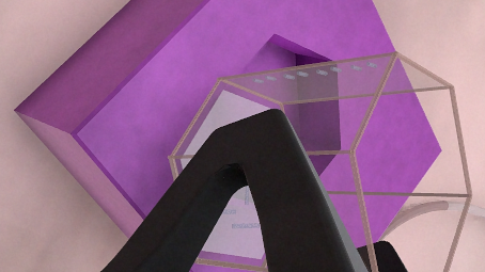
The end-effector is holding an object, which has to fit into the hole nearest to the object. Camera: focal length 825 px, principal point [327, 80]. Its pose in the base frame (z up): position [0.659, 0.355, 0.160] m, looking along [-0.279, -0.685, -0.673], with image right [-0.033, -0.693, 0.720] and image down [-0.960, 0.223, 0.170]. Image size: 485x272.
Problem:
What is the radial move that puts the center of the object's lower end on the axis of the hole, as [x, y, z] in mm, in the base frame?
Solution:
[4.0, -19.2, 0.0]
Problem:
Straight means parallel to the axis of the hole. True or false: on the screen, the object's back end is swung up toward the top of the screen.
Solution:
True
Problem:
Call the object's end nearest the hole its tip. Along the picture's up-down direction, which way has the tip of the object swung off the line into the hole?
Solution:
Downward
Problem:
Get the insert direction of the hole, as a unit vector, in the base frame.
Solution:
[0.00, 0.00, -1.00]
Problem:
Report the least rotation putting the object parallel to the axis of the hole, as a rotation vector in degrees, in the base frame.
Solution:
[-12, -11, 0]
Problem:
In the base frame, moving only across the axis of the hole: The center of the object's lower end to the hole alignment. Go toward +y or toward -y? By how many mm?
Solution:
19.2 mm -y
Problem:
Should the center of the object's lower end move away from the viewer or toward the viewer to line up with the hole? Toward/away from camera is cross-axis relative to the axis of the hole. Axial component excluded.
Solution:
Away
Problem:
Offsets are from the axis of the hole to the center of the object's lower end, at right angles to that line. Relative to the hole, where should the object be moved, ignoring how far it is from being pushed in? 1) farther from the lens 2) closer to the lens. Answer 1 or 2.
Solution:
1
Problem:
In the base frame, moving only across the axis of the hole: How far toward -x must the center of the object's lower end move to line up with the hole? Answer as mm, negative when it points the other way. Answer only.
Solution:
-4.0
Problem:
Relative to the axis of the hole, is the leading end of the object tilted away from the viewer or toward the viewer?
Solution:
Toward
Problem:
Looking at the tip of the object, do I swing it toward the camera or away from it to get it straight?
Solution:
Away
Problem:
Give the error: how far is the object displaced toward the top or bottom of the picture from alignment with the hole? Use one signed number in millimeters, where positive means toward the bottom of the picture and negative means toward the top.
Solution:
+13.2 mm
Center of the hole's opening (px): [281, 128]
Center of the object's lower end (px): [239, 176]
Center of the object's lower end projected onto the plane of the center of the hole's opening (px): [218, 168]
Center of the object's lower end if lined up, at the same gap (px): [302, 135]
